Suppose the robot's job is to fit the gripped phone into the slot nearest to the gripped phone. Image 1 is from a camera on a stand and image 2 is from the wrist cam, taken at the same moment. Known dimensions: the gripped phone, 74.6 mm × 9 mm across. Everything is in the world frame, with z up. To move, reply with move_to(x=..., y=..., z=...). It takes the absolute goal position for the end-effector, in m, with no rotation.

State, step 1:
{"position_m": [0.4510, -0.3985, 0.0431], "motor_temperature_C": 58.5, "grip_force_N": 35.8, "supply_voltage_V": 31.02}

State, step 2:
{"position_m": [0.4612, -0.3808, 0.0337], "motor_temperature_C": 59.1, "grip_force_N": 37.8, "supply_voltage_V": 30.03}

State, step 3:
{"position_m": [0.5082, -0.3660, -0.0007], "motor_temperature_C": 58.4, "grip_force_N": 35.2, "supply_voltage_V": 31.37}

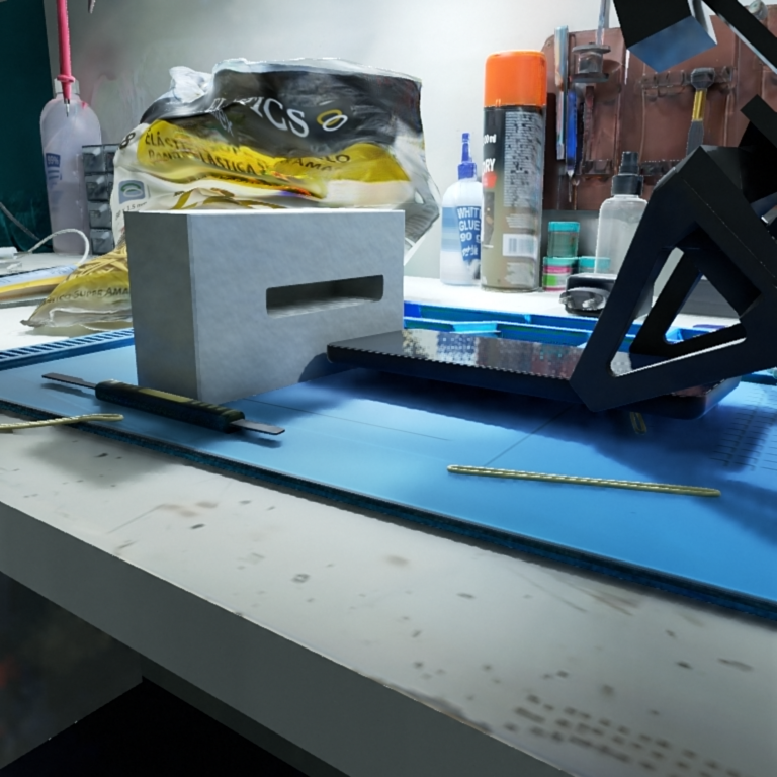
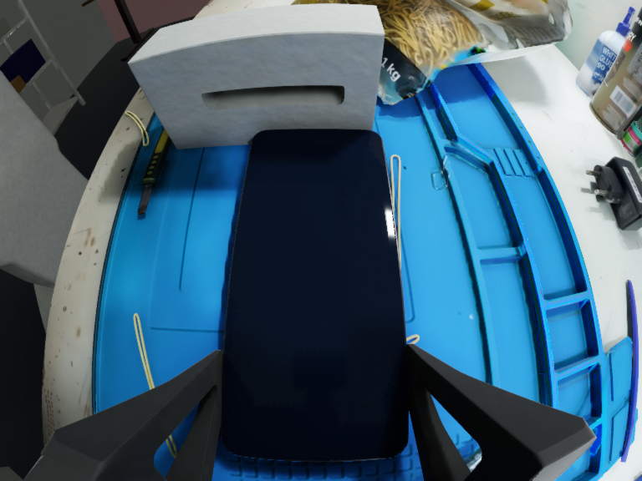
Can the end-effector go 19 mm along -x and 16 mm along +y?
move_to(x=0.4892, y=-0.3500, z=-0.0007)
